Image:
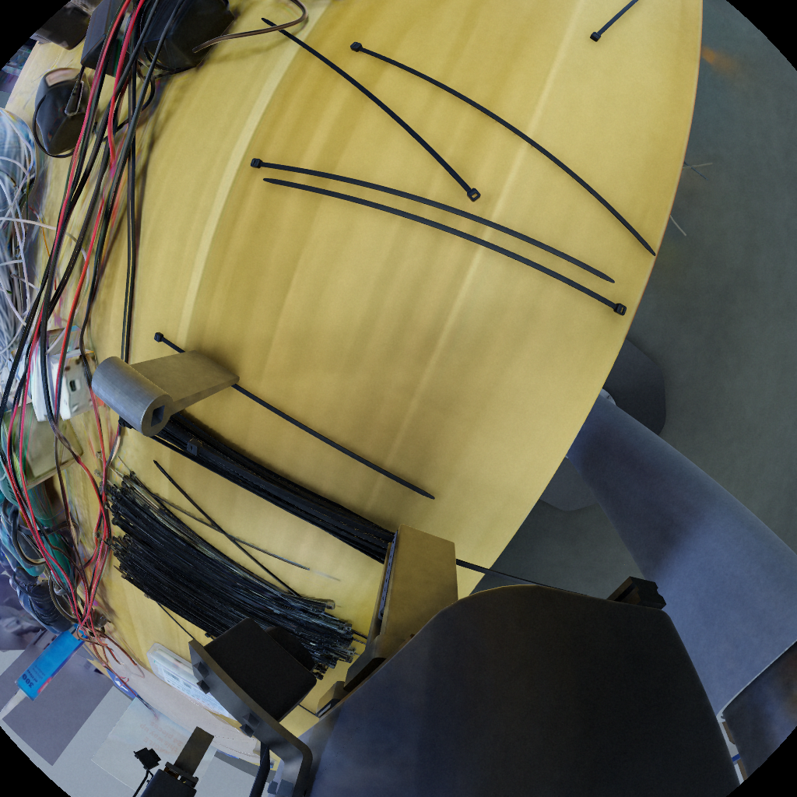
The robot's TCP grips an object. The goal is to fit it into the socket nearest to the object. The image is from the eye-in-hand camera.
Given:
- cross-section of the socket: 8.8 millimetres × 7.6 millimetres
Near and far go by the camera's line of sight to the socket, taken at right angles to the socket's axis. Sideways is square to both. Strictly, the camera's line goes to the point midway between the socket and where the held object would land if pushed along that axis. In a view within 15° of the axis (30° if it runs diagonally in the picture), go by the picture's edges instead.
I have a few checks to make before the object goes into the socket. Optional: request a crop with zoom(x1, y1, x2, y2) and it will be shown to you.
zoom(140, 370, 250, 480)
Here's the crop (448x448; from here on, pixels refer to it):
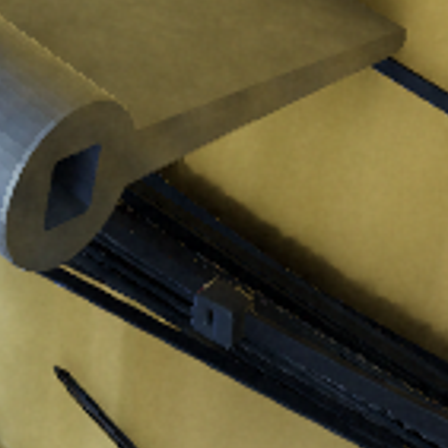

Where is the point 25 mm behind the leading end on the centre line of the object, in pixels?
[402, 410]

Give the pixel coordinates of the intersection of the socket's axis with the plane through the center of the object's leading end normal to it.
[193, 274]

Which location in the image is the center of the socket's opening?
[72, 187]

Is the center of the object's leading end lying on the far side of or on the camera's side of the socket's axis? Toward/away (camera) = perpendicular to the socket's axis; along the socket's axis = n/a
Far side

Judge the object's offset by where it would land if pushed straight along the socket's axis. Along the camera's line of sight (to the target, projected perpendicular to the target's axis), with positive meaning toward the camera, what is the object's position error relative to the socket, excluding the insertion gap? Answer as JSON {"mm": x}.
{"mm": -5.3}

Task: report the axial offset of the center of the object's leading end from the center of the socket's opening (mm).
17.8 mm

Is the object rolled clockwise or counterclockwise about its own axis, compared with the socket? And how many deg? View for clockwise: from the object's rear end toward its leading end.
Hard to tell from this view: somewhere between 13.0° clockwise and 18.0° counterclockwise. A closer look or another angle would help.

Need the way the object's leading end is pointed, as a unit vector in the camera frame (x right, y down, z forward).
[-0.92, -0.40, -0.03]

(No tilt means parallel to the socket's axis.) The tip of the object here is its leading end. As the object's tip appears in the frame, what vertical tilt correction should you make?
Tip tilted up

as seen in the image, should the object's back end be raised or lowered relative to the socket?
it should be lowered.

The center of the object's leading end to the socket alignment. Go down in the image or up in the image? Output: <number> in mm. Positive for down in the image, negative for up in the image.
-1.8

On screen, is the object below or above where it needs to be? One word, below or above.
below

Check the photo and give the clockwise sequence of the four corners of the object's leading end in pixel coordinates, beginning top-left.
[192, 290], [214, 273], [211, 312], [189, 329]

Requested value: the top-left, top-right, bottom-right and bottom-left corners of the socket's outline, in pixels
[53, 162], [102, 141], [89, 210], [42, 233]

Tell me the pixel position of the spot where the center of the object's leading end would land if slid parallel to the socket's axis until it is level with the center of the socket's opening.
[83, 216]

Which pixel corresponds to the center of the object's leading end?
[202, 301]
